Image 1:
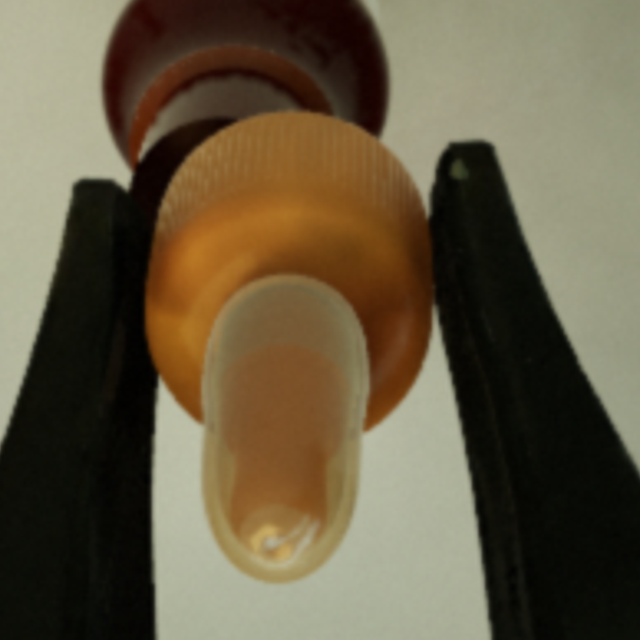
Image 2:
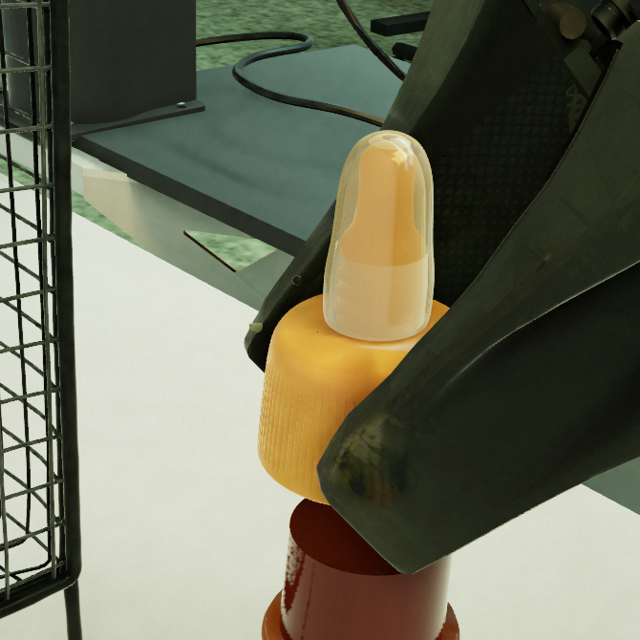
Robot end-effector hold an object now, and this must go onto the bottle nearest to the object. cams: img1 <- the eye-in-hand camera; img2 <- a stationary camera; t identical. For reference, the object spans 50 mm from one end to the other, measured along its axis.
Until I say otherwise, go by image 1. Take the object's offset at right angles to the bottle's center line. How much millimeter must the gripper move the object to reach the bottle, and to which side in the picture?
9.0 mm to the left
